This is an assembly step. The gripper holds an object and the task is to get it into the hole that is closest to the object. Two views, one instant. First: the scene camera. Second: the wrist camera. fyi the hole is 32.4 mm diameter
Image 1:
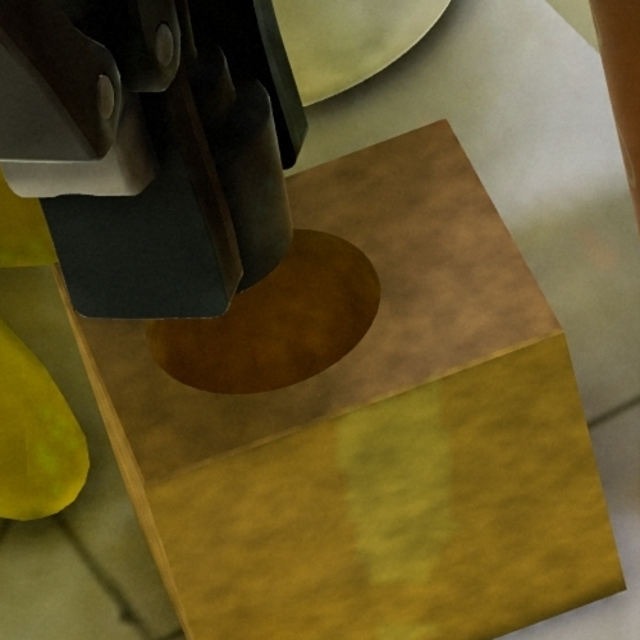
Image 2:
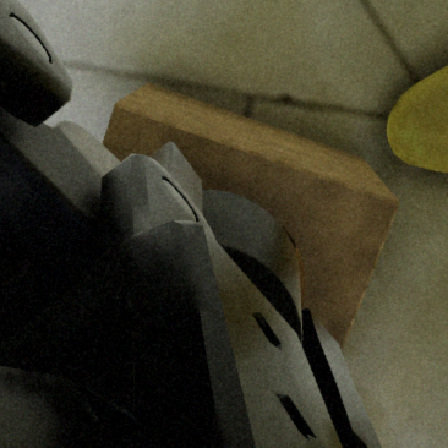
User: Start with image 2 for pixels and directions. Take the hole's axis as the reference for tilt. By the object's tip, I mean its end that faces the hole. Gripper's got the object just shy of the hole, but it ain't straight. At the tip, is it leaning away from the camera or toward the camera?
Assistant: Toward
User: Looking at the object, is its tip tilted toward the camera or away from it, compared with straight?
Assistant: toward
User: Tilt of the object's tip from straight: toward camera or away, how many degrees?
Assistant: Toward, 5°
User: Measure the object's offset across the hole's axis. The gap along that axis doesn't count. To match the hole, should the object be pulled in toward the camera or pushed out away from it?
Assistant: Pushed out
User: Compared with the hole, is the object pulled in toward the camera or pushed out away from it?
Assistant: Pulled in
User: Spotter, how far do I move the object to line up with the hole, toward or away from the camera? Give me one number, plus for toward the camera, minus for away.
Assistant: -7 mm
